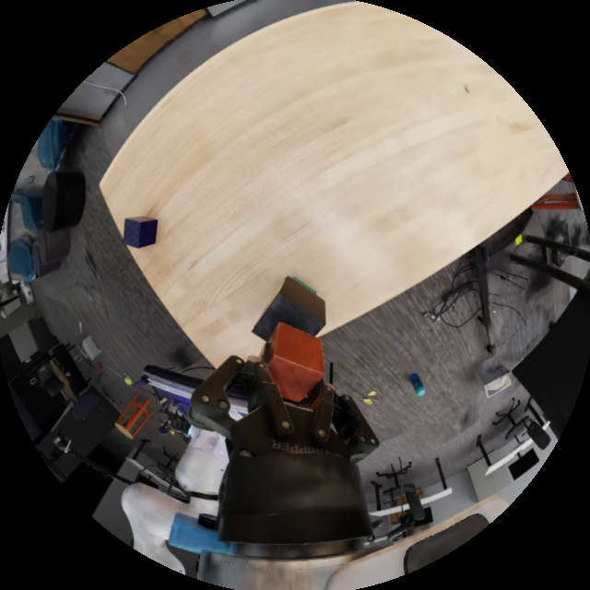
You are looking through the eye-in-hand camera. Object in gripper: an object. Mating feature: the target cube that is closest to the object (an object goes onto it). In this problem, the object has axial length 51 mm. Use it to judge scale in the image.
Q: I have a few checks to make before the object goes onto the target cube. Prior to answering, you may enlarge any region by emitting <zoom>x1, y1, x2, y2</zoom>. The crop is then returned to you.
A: <zoom>170, 260, 340, 430</zoom>
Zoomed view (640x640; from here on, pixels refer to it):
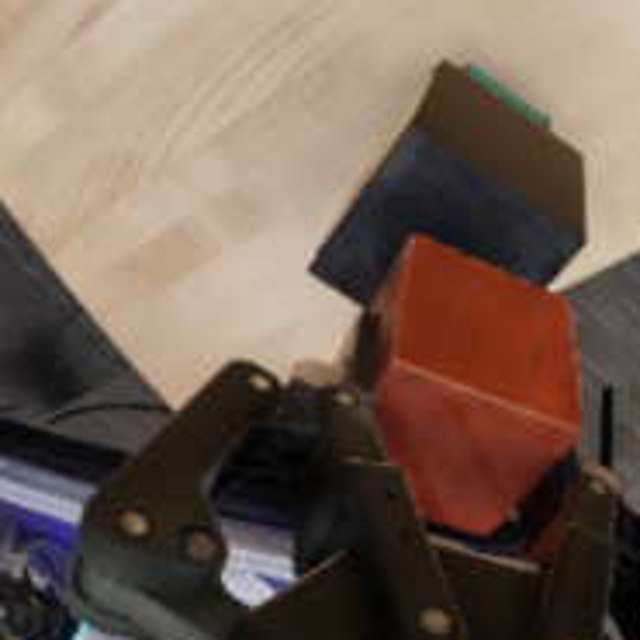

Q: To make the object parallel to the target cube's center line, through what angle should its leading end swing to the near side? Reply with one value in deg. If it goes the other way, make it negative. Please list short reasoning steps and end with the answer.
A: If it were straight, the object would be seen about 37° from end-on
It's seen about 40° from end-on
Its tail end leans 40 - 37 = 3° to the far side, so its leading end points to the near side
Answer: -3

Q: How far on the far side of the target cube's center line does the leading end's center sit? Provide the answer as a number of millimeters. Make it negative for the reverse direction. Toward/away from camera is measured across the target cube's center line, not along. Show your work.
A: Leading end at [454, 326], target cube at [440, 259]
Gap along the axis ≈ 25.5 mm
Pushed straight on, it lands at [465, 280]
Its miss has a component of 14.3 px to the far side
Scale that way ≈ 2.65 px/mm
Offset = 14.3 / 2.65 = 5.4 mm
Answer: 5.4

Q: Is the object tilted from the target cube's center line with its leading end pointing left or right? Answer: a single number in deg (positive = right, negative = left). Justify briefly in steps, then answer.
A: Leading end at [454, 326]
50 mm back along its center line: [445, 457]
If it were straight, that would be at [428, 446]
The difference has a component of 20.2 px right
At about 4.16 px/mm, that's 20.2 / 4.16 = 4.9 mm
Its tail end leans asin(4.9 / 50) = 6° that way, so its leading end points left
Answer: -6

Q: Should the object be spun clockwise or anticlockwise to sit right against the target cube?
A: clockwise

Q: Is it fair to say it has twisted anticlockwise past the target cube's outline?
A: Yes

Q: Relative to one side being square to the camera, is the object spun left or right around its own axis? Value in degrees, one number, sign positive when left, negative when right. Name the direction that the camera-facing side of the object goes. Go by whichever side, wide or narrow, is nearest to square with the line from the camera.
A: -23
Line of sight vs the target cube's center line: 32°
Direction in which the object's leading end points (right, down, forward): [0.03, -0.43, 0.90]
